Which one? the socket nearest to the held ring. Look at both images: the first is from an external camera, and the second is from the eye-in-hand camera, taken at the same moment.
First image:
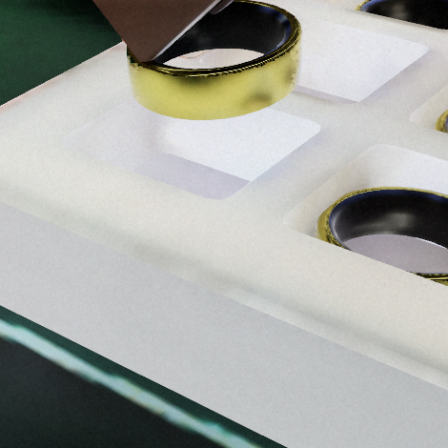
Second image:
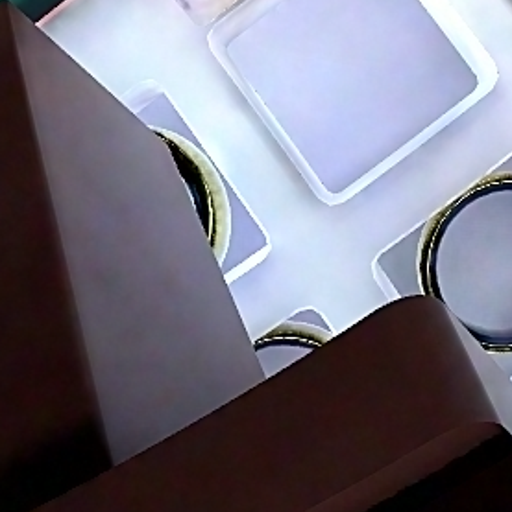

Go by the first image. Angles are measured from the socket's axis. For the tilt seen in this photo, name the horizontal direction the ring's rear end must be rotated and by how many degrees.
Right, 7°
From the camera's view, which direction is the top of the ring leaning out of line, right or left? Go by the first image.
Left
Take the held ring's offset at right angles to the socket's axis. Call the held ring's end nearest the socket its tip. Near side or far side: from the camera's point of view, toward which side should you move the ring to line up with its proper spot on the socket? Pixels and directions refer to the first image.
Near side
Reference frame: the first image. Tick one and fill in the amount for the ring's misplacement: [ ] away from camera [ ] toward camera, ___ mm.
Away from camera, 1.8 mm
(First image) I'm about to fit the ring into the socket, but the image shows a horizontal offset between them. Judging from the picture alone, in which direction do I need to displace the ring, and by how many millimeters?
Left, 2.6 mm.
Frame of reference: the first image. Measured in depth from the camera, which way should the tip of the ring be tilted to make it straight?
Toward the camera
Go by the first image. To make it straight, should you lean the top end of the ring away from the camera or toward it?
away
